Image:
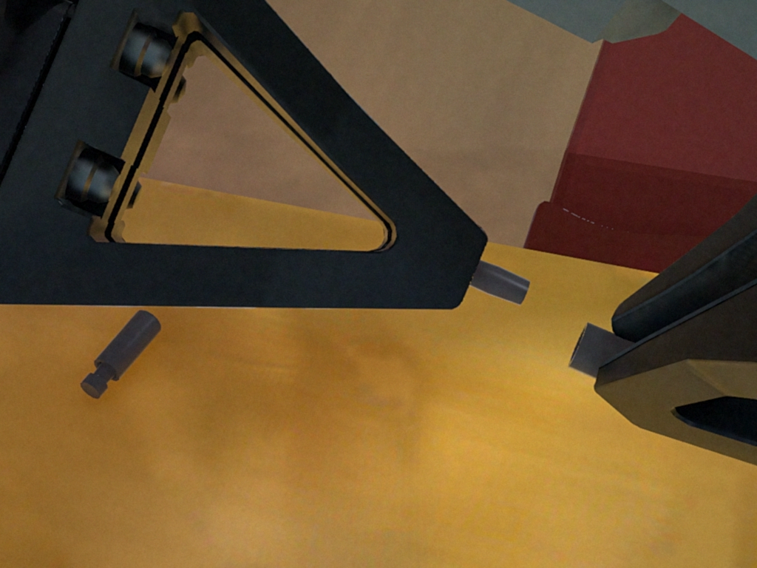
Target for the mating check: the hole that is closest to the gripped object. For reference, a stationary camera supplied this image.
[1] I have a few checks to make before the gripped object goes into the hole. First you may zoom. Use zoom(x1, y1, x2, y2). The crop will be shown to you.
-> zoom(420, 200, 630, 410)
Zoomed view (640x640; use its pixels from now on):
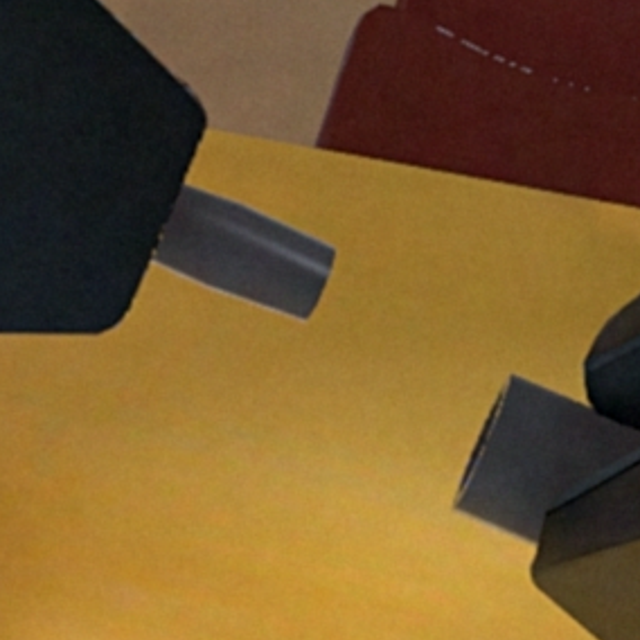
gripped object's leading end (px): [319, 284]
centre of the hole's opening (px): [482, 443]
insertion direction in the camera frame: [0.91, 0.40, -0.12]
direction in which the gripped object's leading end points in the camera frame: [0.93, 0.37, 0.04]
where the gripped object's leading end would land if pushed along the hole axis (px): [515, 369]
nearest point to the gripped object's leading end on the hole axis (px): [287, 358]
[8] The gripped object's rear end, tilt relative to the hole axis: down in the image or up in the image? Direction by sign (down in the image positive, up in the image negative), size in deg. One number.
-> 1.5
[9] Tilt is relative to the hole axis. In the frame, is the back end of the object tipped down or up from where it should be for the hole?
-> down
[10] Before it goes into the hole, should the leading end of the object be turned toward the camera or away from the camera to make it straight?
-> toward
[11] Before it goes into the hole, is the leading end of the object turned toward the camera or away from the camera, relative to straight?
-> away
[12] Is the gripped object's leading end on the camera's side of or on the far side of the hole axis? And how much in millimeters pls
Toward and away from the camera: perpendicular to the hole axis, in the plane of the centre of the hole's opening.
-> Can't tell exactly from this view: somewhere between 5.0 mm to the camera's side and 6.0 mm to the far side. I'd look again from closer, or from another side.
